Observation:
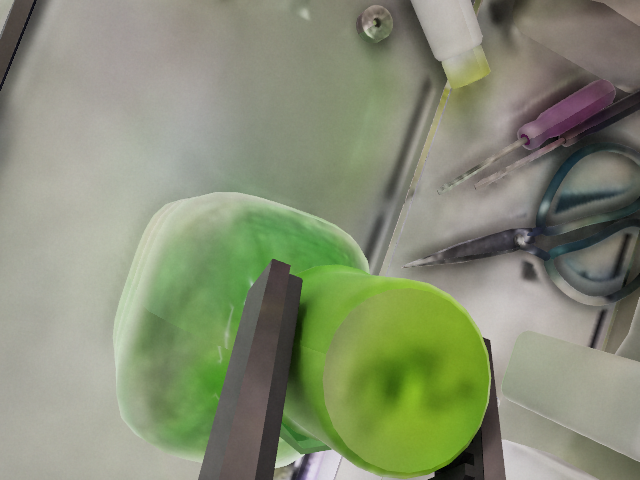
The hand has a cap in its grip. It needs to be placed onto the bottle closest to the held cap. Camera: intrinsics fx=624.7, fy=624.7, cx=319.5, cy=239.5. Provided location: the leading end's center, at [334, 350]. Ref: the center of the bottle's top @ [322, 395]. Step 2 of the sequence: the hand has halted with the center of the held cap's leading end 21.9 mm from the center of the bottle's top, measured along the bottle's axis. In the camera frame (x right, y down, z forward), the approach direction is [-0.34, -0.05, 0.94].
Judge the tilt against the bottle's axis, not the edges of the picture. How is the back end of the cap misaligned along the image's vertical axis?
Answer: Tilted up

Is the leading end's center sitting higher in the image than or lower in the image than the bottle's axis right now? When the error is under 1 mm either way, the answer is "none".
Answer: Higher

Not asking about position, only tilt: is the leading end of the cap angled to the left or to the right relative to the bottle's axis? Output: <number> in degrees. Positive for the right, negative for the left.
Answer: 0
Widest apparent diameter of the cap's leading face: 174 px
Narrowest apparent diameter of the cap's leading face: 159 px
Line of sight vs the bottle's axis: 26°
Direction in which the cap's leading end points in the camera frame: [-0.33, 0.09, 0.94]
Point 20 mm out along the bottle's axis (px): [353, 421]
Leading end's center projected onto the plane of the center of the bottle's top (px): [302, 331]
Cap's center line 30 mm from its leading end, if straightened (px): [397, 389]
